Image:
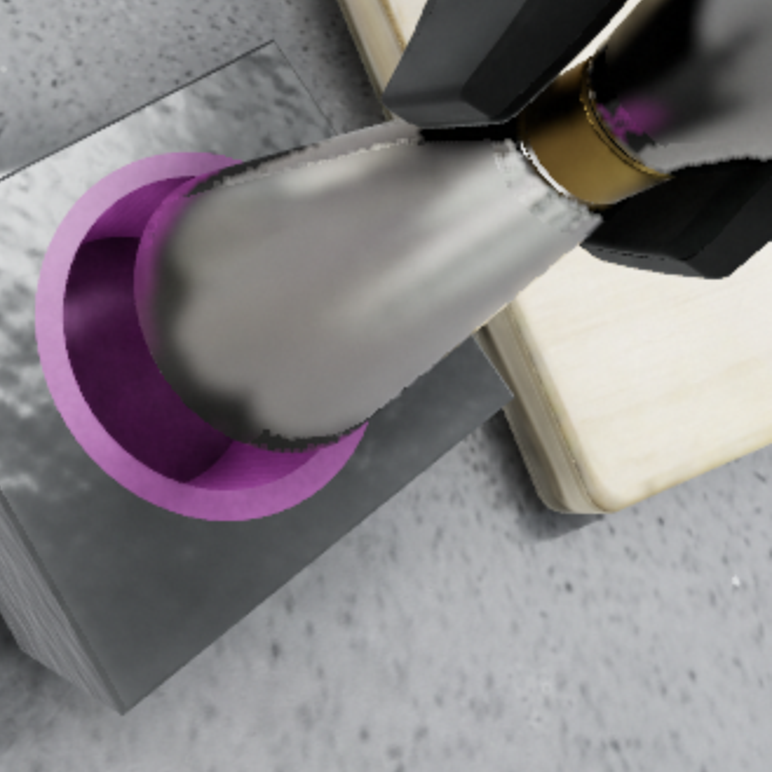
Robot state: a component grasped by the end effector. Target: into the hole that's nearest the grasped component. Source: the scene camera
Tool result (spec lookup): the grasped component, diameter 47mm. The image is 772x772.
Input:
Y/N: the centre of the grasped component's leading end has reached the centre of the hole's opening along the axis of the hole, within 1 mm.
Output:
no
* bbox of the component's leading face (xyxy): [133, 169, 393, 452]
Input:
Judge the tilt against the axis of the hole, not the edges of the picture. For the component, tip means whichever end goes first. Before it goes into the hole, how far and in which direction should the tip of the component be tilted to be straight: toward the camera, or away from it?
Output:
5° away from the camera
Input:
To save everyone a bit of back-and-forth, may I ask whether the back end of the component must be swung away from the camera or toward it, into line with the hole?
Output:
Toward
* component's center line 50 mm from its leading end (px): (515, 175)
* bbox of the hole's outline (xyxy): [63, 176, 355, 490]
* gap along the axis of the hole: 6.0 mm
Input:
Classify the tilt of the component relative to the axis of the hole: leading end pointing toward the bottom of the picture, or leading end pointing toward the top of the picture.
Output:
down
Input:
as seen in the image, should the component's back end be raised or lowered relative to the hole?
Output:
it should be lowered.
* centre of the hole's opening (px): (214, 325)
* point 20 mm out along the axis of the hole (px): (276, 298)
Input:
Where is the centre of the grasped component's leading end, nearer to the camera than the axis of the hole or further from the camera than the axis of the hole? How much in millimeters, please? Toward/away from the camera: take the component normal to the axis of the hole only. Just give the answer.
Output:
further, 7.2 mm
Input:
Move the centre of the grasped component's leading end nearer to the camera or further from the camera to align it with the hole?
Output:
nearer
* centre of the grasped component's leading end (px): (268, 303)
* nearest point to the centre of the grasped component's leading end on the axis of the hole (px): (231, 318)
